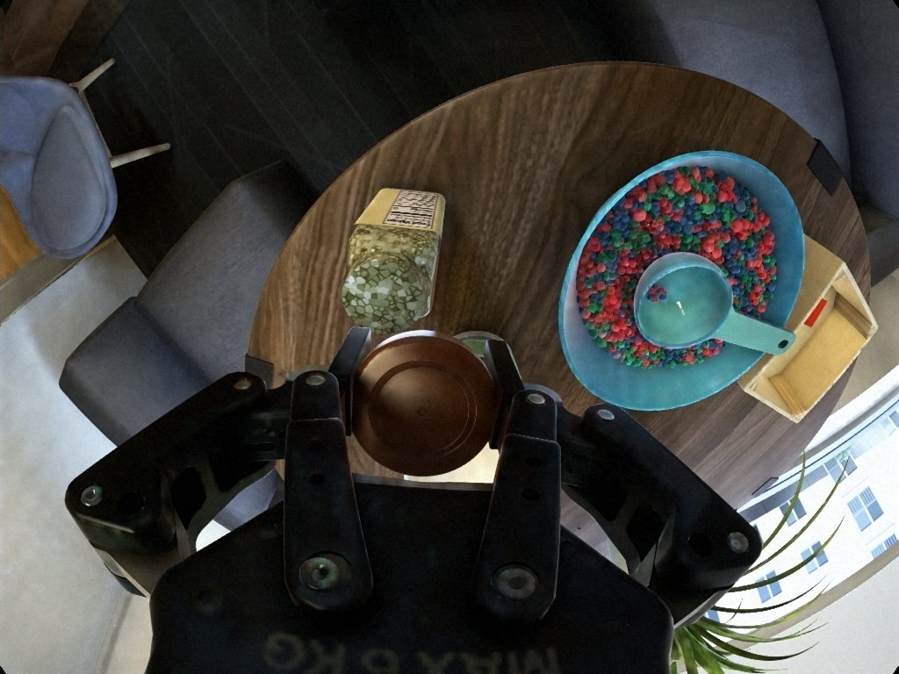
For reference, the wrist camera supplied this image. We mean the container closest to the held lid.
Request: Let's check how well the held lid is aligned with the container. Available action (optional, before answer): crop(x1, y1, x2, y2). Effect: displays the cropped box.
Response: crop(250, 160, 550, 460)
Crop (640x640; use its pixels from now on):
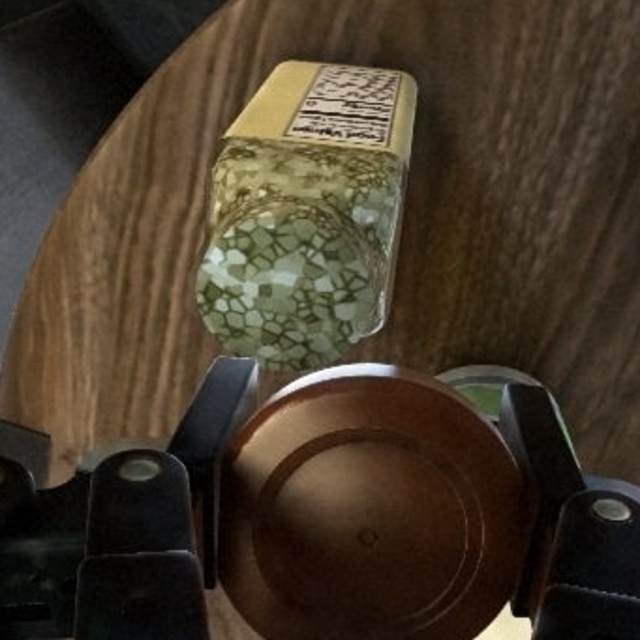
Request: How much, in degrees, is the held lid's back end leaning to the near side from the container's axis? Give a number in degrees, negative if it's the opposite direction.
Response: 26.4
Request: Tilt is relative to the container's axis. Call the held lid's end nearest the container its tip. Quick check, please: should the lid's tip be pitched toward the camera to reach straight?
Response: Yes
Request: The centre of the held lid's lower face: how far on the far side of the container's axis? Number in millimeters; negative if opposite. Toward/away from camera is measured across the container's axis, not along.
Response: 4
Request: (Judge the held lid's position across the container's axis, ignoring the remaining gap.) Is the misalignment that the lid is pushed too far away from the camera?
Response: Yes
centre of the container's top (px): (280, 303)
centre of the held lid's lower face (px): (370, 511)
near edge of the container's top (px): (295, 216)
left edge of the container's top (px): (186, 283)
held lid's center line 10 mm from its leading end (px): (368, 534)
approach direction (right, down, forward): [0.02, -0.58, 0.81]
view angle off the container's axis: 32.5°
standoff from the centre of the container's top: 45 mm
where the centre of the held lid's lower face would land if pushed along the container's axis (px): (388, 343)
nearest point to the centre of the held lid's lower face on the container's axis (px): (228, 463)
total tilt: 26.6°
